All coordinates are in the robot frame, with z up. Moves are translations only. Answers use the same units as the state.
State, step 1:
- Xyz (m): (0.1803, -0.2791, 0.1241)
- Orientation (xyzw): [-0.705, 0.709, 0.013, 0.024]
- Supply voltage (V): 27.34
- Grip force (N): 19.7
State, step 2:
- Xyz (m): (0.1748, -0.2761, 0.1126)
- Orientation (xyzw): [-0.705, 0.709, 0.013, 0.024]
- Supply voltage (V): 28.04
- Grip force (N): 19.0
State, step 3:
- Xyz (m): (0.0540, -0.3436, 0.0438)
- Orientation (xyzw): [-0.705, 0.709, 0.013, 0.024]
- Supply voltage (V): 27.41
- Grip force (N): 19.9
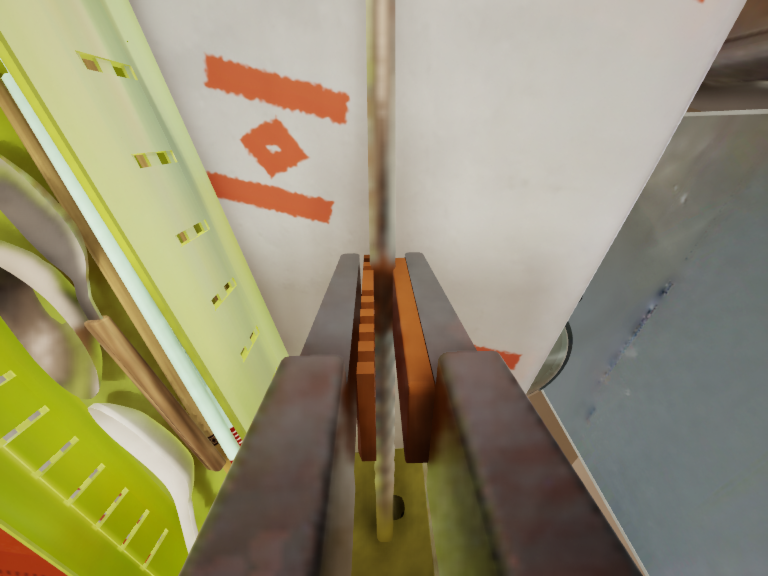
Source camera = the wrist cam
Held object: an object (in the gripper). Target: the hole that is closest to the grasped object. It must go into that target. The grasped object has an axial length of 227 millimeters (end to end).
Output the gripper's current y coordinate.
-0.3436
